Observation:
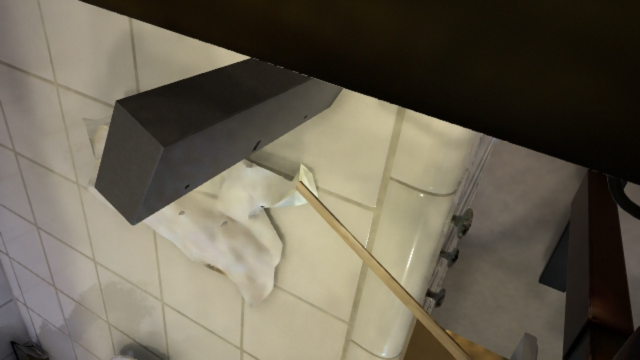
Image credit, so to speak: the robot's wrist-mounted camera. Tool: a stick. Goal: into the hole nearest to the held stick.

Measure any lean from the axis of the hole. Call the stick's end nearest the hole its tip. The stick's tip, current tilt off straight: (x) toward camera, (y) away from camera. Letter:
y

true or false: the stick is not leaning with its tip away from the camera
false
